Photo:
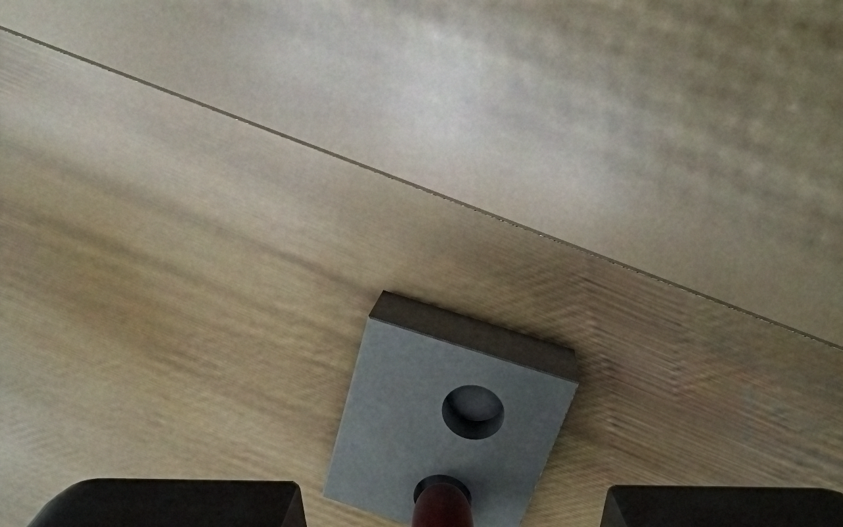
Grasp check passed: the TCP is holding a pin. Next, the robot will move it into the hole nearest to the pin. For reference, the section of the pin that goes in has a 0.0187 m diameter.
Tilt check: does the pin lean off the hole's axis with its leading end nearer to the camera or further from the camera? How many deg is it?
18° further

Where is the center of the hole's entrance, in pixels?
(442, 499)

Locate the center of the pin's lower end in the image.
(442, 506)

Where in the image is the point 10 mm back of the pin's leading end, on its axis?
(442, 520)

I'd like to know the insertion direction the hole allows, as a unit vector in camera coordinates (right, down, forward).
[0.16, -0.32, 0.93]

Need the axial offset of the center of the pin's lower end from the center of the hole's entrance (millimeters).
4.1

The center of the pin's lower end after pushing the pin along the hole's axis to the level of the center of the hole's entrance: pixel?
(443, 498)
